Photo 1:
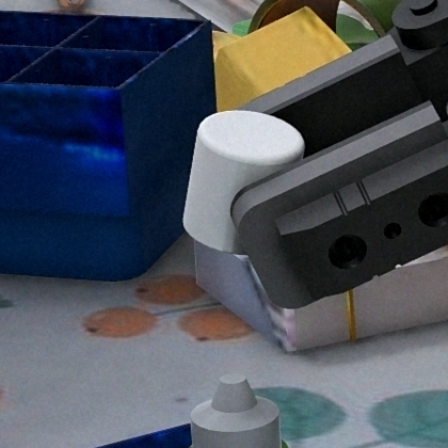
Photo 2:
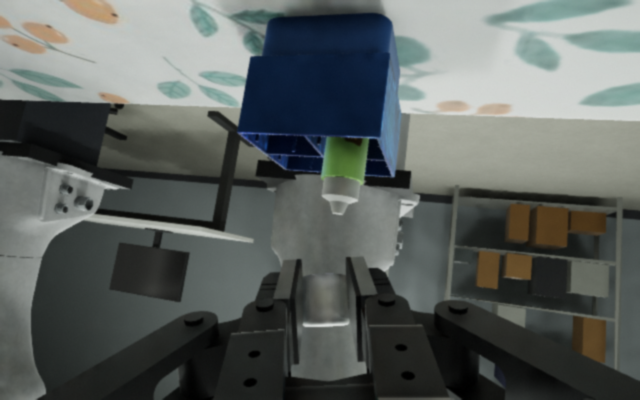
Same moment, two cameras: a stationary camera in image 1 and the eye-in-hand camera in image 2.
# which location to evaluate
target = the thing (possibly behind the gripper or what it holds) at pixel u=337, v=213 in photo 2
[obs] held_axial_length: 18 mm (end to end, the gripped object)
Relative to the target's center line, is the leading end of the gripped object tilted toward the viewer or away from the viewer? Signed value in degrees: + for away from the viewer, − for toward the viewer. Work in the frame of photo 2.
10
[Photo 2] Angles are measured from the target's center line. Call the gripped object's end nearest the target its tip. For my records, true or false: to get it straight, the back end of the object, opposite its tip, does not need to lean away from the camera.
False
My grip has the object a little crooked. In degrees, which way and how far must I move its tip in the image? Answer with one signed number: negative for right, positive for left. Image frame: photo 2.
-10°
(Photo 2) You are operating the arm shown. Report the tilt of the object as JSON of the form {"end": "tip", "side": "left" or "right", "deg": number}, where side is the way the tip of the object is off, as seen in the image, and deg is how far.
{"end": "tip", "side": "left", "deg": 10}
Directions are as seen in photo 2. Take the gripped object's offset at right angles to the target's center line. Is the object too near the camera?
Yes
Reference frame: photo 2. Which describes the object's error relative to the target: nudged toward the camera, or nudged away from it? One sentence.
It's nudged toward the camera.
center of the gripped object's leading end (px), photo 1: (235, 229)
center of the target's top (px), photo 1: (232, 378)
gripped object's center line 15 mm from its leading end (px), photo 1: (249, 150)
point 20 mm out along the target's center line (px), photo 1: (225, 269)
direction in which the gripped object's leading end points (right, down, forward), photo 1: [-0.17, 0.88, 0.45]
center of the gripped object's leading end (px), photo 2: (324, 277)
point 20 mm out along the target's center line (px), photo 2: (331, 262)
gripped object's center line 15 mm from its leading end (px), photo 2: (325, 316)
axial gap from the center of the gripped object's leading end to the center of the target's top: 26 mm
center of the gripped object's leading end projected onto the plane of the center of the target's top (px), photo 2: (332, 212)
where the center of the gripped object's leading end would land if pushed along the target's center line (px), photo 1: (244, 371)
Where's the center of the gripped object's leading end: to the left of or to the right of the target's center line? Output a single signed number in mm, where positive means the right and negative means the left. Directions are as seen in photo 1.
2
